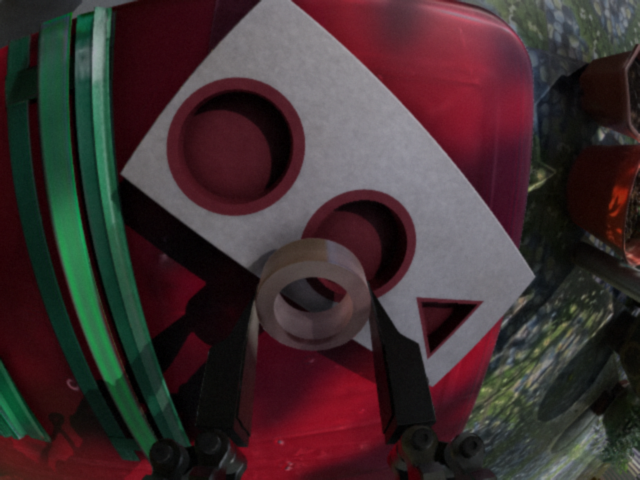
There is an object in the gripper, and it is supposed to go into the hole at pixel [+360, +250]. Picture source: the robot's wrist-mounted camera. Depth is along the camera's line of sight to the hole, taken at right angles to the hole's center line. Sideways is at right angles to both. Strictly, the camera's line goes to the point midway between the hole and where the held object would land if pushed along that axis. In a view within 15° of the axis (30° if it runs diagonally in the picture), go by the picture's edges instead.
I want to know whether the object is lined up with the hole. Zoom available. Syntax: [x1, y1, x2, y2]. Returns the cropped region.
[130, 110, 480, 460]
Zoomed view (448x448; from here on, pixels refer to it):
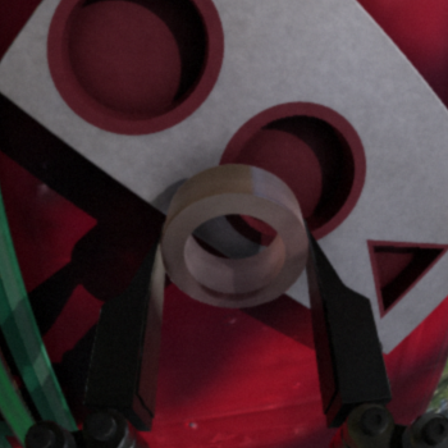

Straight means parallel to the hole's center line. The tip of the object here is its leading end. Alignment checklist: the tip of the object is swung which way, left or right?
right

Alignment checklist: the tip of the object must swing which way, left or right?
left
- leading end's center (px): [234, 223]
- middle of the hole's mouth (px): [295, 179]
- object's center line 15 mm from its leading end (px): [234, 253]
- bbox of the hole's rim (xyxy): [230, 115, 354, 237]
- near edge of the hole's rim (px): [266, 124]
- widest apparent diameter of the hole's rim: 130 px
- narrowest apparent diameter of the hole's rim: 115 px
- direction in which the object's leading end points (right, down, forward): [-0.02, -0.44, 0.90]
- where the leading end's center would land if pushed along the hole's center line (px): [230, 212]
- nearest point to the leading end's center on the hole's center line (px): [302, 189]
